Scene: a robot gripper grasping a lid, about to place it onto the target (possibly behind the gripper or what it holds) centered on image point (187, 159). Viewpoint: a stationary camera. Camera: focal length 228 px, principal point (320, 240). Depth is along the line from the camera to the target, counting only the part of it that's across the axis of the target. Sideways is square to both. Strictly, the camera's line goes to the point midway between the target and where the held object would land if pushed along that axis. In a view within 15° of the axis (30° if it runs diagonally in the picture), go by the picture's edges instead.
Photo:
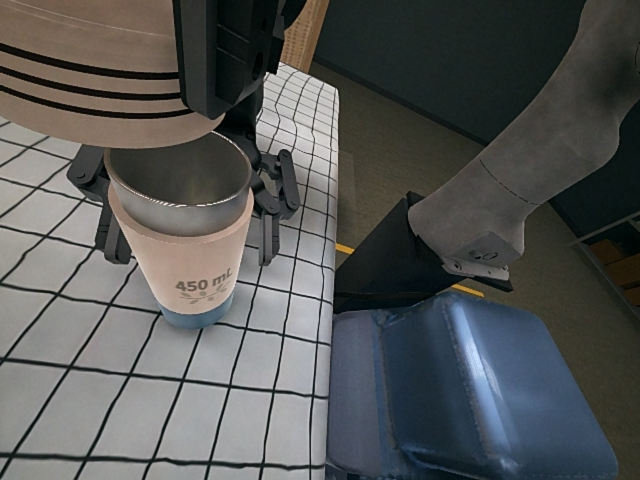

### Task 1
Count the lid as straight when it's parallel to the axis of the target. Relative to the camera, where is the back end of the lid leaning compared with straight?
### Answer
Toward the camera
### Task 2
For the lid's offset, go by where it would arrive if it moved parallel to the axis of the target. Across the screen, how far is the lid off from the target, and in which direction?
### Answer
17 mm to the left
